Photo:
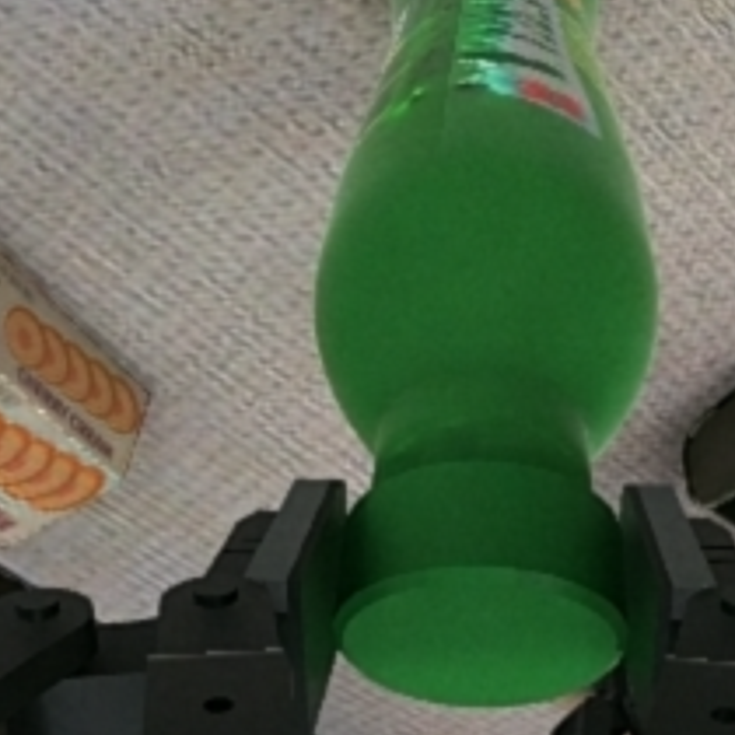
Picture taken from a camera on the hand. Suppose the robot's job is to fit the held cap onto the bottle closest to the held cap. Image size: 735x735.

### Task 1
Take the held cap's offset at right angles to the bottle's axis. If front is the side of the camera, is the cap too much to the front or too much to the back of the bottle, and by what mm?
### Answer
Too much to the front, 3.2 mm.
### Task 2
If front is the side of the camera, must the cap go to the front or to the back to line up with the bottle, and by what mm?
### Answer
To the back, 3.2 mm.
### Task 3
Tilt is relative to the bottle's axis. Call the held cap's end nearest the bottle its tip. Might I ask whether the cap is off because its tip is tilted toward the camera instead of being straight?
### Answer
Yes
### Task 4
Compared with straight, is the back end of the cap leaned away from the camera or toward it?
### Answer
Away from the camera
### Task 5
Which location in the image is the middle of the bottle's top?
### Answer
[481, 508]
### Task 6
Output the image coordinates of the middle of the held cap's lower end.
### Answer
[482, 544]
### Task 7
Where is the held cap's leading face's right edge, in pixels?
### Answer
[621, 546]
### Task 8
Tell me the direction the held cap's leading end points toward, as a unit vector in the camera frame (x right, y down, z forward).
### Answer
[0.02, -0.71, 0.71]
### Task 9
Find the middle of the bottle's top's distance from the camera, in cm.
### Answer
17.1 cm
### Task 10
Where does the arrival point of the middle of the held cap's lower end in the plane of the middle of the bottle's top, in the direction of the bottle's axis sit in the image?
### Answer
[484, 493]
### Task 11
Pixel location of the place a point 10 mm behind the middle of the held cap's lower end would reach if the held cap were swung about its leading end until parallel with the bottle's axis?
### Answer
[481, 597]
